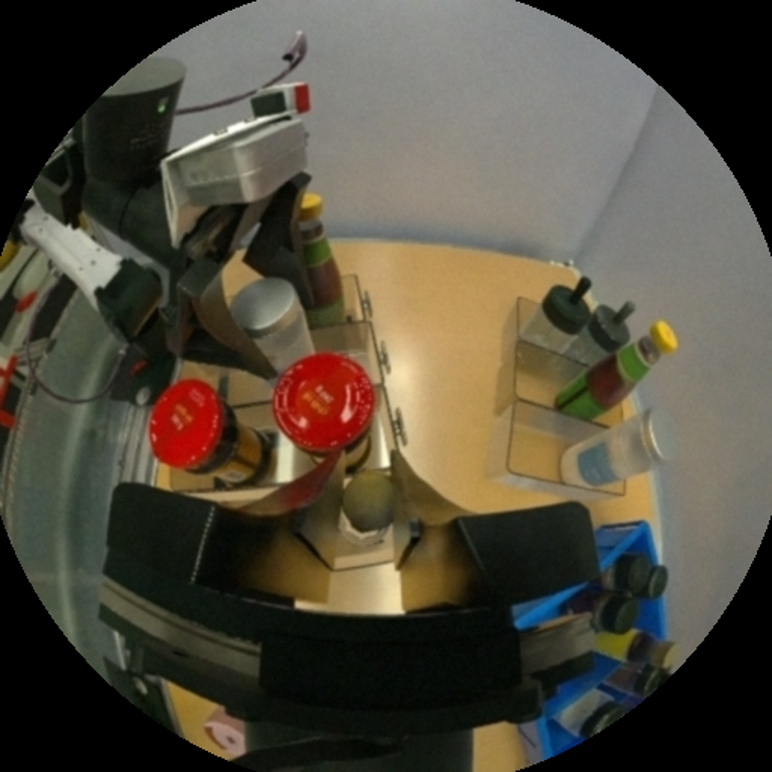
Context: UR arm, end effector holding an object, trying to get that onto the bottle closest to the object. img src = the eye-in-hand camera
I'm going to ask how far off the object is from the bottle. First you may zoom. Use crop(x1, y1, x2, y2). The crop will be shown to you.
crop(270, 420, 430, 580)
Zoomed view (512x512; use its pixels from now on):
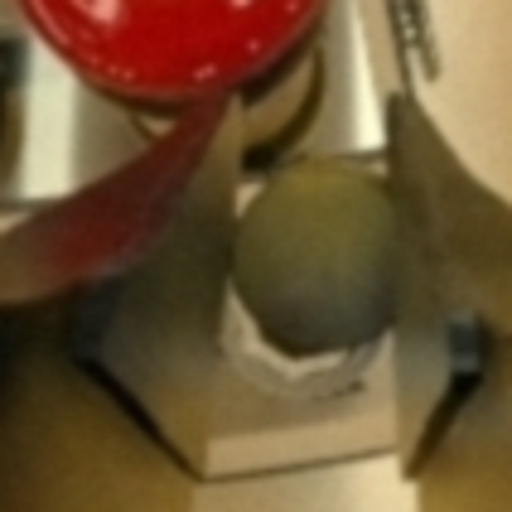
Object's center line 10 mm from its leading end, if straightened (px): (329, 235)
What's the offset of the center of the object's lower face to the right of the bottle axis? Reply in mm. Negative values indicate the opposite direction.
4.5
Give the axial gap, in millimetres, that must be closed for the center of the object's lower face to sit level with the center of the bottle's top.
Unclear from nearly end-on: roughly 0 to 15 mm. A look from the side would help.
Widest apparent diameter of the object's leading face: 171 px
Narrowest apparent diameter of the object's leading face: 163 px
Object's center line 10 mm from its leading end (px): (326, 251)
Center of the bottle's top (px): (299, 314)
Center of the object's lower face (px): (328, 240)
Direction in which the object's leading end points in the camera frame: [-0.02, 0.21, 0.98]
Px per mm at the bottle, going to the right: 6.1
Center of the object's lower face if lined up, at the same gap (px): (298, 315)
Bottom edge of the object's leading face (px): (328, 320)
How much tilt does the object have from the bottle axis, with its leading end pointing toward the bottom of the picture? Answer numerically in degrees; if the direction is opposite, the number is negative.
-14
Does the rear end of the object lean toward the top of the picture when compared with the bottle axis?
No
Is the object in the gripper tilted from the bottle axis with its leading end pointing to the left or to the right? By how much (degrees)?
2° right
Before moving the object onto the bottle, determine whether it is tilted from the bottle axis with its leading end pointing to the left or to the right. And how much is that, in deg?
2° right
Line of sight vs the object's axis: 10°
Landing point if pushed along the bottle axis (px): (328, 243)
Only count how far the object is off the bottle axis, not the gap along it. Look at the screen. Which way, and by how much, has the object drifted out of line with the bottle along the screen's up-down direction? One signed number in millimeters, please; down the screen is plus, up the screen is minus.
-12.3 mm
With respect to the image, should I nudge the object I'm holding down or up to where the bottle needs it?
down
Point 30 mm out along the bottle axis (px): (294, 317)
